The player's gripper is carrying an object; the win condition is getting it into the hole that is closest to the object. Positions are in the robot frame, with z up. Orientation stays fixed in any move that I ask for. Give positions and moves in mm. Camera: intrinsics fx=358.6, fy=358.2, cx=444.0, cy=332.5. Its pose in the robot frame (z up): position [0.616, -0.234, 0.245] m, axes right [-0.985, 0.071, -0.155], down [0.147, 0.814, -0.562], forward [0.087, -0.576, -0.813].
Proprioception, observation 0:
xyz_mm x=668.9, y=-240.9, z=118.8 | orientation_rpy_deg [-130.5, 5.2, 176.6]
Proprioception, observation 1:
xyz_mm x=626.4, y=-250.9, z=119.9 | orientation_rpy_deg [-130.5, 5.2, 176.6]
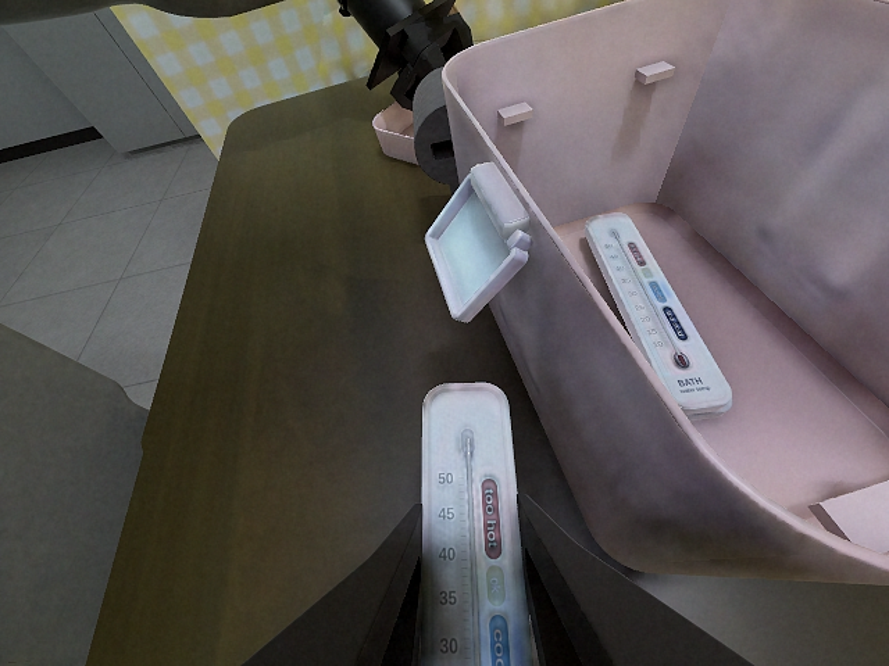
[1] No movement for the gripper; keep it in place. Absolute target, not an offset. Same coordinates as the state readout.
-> x=626.4, y=-250.9, z=119.9
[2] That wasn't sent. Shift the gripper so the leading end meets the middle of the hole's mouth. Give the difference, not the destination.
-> x=-11.5, y=-163.4, z=-0.6
